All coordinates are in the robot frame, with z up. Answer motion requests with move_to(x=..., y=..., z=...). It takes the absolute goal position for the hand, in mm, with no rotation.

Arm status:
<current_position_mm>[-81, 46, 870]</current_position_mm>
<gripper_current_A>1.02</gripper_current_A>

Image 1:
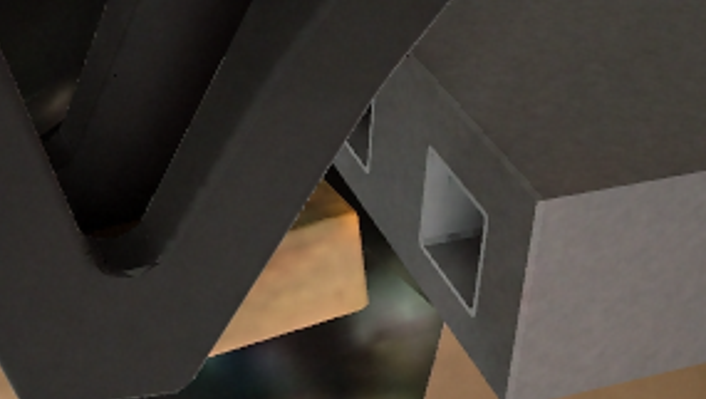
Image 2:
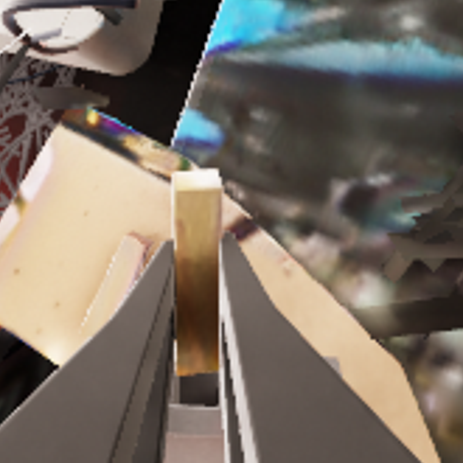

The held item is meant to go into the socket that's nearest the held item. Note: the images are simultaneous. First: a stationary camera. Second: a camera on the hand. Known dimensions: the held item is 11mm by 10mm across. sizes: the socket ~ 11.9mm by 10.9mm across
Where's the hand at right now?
[-81, 46, 870]
